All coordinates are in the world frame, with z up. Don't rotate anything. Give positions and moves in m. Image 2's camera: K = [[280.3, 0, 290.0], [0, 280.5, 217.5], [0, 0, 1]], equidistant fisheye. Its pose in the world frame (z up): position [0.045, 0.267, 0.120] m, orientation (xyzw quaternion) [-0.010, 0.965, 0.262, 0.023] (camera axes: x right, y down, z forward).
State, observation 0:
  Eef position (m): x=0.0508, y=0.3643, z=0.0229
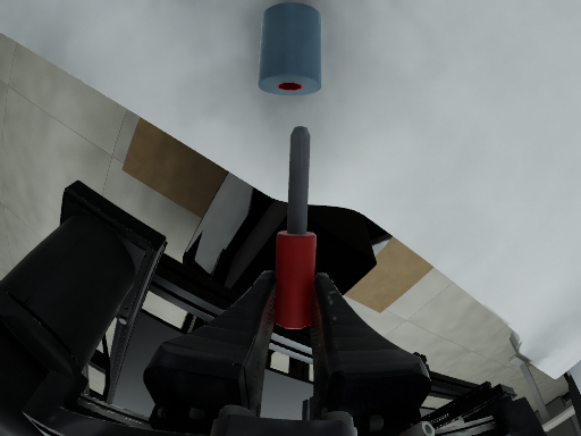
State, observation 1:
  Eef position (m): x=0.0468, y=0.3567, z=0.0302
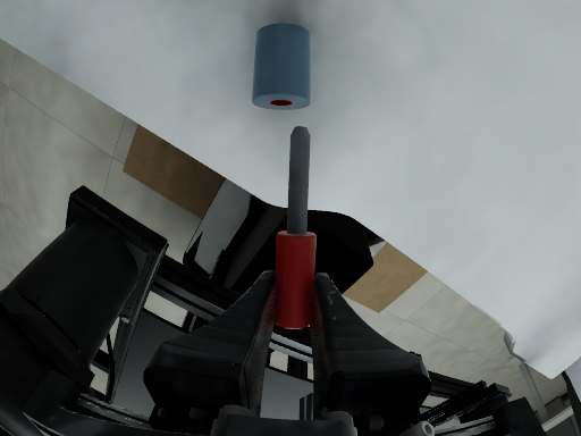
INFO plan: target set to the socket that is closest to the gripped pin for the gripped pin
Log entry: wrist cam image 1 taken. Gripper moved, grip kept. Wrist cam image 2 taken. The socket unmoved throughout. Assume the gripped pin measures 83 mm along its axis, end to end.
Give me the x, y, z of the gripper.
x=0.0468, y=0.3567, z=0.0302
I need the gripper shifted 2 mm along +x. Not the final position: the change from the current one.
x=0.0020, y=0.0000, z=0.0000
